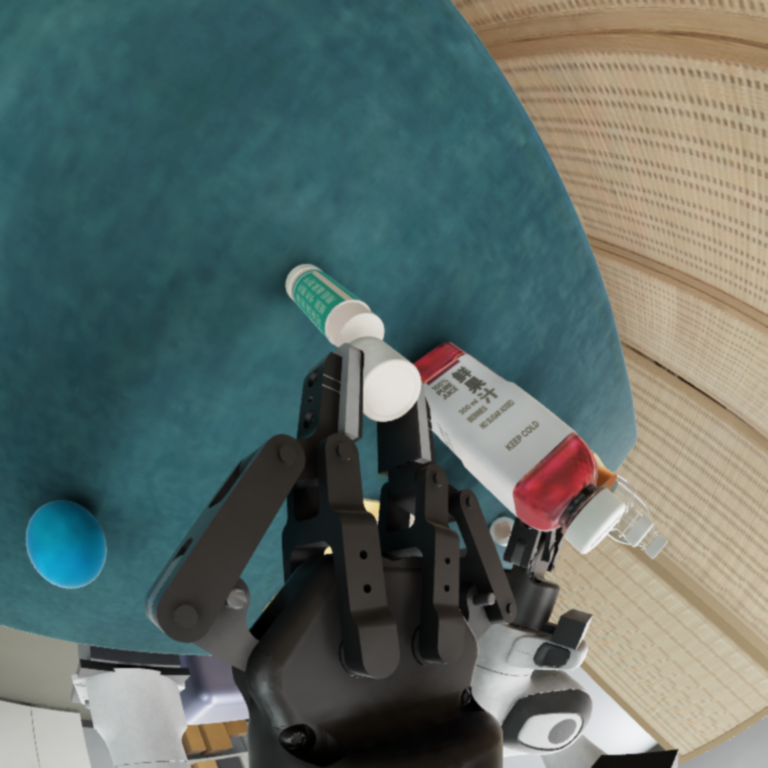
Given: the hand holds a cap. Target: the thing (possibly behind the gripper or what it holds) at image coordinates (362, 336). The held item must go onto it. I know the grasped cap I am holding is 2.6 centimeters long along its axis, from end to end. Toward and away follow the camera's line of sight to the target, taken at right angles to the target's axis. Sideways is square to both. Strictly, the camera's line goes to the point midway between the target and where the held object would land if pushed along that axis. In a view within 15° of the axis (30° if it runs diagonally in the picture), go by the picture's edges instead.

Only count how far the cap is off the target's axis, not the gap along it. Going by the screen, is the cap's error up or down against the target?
The error is down on the screen.

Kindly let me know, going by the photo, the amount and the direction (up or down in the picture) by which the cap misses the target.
Down, 8 mm

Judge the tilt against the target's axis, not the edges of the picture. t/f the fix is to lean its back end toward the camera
false

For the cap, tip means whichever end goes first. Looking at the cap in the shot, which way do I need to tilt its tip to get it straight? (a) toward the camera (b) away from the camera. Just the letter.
a
